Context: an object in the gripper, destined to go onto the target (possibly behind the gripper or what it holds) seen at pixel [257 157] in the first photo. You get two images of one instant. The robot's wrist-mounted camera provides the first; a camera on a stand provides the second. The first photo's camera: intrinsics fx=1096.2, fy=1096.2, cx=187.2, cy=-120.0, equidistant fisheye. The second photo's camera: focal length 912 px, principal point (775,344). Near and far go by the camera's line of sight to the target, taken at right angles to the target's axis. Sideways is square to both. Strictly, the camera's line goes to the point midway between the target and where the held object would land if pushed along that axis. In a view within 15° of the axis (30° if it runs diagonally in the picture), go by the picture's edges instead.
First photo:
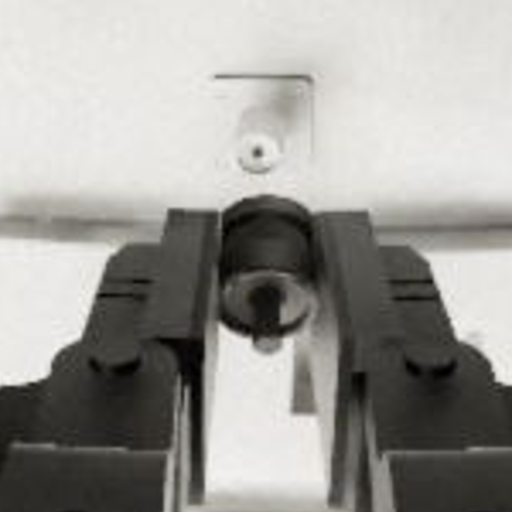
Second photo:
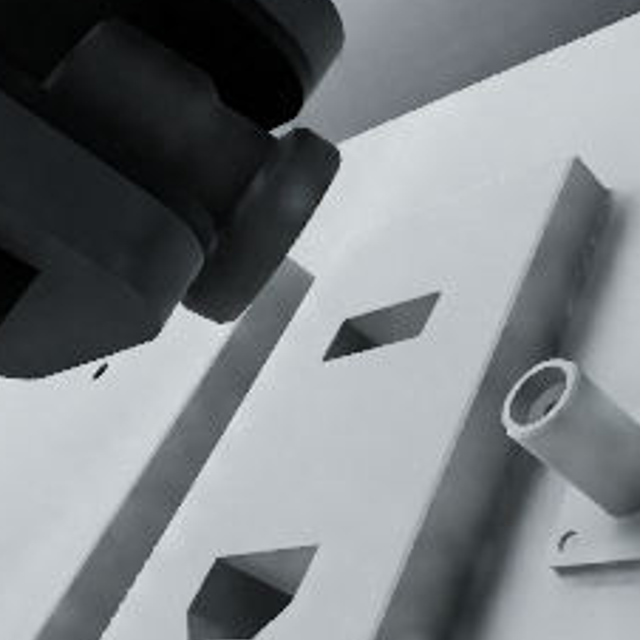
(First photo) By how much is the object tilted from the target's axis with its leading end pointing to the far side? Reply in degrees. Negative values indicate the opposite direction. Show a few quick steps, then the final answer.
Leading end at (266,233)
20 mm back along its center line: (266,335)
If it were straight, that would be at (262,299)
The difference has a component of 37.9 px to the far side
At about 7.05 px/mm, that's 37.9 / 7.05 = 5.4 mm
Its rear end leans asin(5.4 / 20) = 16° that way, so its leading end points to the near side
=> -16
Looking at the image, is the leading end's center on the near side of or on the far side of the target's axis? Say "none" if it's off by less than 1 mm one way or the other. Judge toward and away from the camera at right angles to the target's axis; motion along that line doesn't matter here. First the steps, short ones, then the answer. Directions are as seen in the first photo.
The first photo: leading end at (266,233), target at (257,157)
The second photo: leading end at (285,237), target at (537,395)
Let g be the gap along the axis, d the offset away from the first photo's camera, and s the offset to the right in the first photo
s ≈ 2.0 mm
In the first photo it looks 10.5 mm out along the axis: 0.34 g + 0.94 d - 0.02 s = 10.5
In the second photo it looks 20.3 mm out along the axis: 0.83 g + 0.46 d - 0.31 s = 20.3
Solving: g = 23.8 mm, d = 2.6 mm
=> Far side
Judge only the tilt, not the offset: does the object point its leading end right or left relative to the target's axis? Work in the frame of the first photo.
Left
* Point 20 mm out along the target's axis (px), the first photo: (253,205)
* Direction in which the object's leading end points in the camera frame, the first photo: [0.05, -0.36, 0.93]
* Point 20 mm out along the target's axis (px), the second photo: (362,244)
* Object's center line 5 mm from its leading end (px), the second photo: (213,196)
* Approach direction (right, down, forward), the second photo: [0.47, 0.59, 0.66]
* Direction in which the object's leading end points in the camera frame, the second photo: [0.69, 0.49, 0.53]
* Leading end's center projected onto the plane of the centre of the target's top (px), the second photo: (508,418)
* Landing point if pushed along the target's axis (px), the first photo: (269,173)
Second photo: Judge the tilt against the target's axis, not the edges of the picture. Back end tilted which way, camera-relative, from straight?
Away from the camera.
